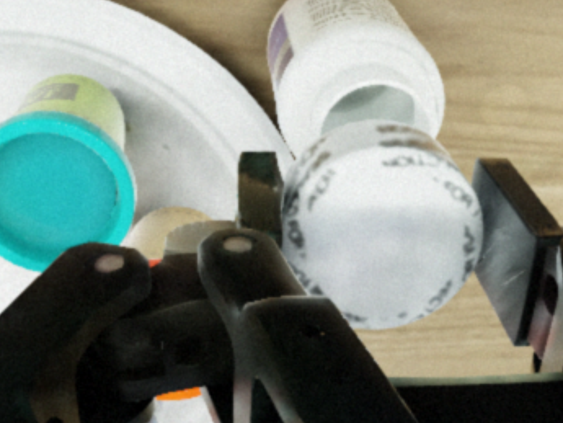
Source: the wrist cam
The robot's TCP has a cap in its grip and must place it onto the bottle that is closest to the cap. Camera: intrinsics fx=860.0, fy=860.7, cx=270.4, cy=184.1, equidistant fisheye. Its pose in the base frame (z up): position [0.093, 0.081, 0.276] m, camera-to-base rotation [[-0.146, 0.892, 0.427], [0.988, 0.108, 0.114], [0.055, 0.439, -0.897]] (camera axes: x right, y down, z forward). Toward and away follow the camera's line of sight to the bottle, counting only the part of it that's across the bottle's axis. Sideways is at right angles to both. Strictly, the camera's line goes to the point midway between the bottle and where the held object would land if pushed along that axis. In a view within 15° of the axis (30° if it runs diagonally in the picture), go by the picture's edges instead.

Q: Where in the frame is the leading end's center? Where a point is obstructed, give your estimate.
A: (369, 204)
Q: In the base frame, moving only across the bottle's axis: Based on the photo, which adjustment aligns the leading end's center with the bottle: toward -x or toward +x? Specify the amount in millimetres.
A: +x, 1.4 mm
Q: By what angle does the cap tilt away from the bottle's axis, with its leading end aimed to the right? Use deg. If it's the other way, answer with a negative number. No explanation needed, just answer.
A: -1
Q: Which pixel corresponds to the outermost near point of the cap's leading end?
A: (338, 123)
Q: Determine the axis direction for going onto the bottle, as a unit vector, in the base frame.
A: [0.00, 0.00, -1.00]
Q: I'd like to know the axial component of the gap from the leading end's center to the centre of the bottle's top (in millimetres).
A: 40.1 mm
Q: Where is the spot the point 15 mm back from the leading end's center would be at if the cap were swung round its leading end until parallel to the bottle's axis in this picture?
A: (382, 240)
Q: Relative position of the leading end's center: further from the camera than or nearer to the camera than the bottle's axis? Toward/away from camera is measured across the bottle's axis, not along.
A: Nearer
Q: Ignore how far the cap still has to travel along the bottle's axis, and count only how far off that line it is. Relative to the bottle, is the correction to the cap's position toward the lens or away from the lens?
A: Away from the lens
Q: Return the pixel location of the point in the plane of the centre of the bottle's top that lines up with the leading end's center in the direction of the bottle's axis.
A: (344, 129)
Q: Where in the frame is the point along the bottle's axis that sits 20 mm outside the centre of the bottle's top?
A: (390, 172)
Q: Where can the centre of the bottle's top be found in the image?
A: (375, 138)
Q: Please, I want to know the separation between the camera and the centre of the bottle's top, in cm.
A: 21.4 cm
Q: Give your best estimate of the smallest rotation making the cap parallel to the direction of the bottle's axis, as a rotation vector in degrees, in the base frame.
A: [0, 2, 0]
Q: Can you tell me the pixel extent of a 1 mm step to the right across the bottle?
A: 4.0
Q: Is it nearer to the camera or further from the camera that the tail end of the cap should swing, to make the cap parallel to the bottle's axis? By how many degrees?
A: Further, 2 degrees
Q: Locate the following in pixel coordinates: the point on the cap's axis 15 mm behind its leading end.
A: (382, 238)
